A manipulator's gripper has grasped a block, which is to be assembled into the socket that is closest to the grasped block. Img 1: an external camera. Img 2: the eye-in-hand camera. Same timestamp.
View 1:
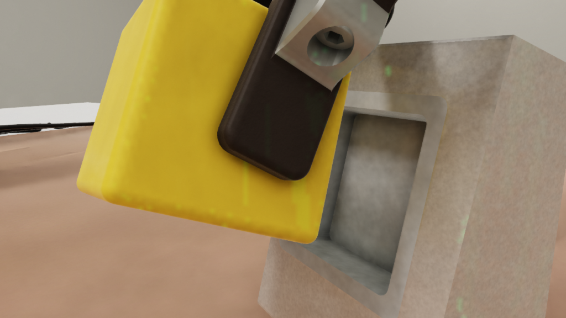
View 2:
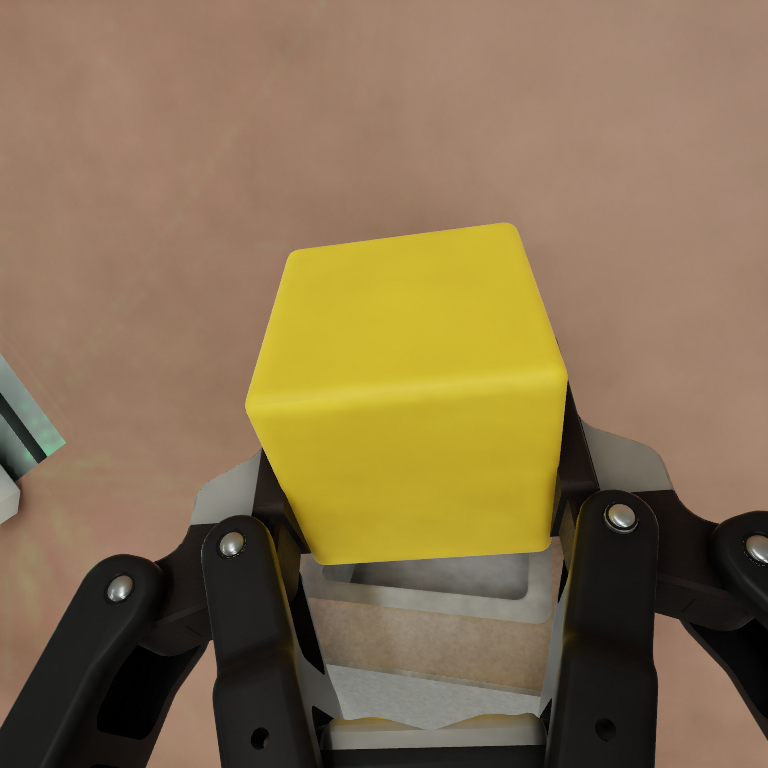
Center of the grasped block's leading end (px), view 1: (287, 150)
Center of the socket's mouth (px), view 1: (345, 186)
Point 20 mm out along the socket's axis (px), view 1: (295, 180)
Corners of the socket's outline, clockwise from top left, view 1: (315, 102), (428, 115), (385, 299), (287, 237)
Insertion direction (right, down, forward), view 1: [0.83, 0.13, 0.54]
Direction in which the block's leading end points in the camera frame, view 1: [0.83, 0.27, 0.50]
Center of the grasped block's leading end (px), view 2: (426, 469)
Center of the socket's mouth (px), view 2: (434, 509)
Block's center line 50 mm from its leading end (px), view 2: (398, 298)
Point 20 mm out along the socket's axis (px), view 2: (424, 456)
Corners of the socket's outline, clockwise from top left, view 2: (370, 445), (532, 449), (527, 601), (318, 579)
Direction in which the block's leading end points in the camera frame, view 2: [0.15, 0.73, 0.67]
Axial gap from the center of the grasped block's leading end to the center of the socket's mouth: 23.7 mm
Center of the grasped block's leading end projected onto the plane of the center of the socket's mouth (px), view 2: (437, 533)
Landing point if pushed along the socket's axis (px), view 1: (346, 160)
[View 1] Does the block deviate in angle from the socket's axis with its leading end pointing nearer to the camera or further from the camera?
Nearer
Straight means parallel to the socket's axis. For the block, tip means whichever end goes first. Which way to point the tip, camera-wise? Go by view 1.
Away from the camera.
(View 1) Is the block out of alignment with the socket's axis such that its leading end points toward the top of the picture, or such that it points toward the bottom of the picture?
Down
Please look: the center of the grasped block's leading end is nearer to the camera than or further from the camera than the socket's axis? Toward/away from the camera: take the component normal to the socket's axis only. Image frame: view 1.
Further
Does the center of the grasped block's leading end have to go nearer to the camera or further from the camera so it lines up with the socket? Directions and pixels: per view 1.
Nearer
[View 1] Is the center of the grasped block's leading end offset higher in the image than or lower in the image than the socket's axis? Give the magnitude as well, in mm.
Higher, 8.7 mm
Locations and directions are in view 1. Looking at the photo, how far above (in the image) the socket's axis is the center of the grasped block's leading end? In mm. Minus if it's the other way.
+8.7
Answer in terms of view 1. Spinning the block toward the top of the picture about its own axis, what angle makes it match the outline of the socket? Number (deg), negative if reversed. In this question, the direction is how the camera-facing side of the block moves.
-11
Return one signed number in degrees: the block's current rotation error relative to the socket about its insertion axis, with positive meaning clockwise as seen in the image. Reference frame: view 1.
-11
